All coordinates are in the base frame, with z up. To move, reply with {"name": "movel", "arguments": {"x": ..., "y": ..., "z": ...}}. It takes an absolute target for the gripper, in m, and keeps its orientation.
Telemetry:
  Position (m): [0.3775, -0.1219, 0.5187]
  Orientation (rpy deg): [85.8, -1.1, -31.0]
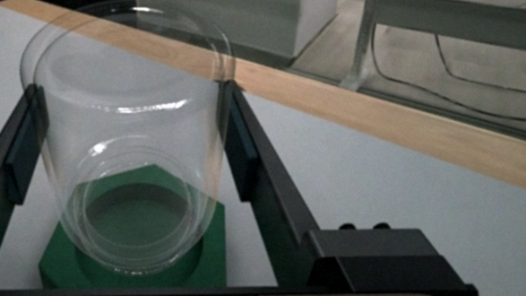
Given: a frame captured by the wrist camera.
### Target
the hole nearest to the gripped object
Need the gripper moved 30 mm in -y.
{"name": "movel", "arguments": {"x": 0.3775, "y": -0.1519, "z": 0.5187}}
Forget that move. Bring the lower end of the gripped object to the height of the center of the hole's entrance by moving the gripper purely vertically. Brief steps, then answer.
Now at [0.3775, -0.1219, 0.5187]
Move by [0.0000, 0.0000, -0.0089]
x: 0.3775 + 0.0000 = 0.3775
y: -0.1219 + 0.0000 = -0.1219
z: 0.5187 - 0.0089 = 0.5098
So: {"name": "movel", "arguments": {"x": 0.3775, "y": -0.1219, "z": 0.5098}}
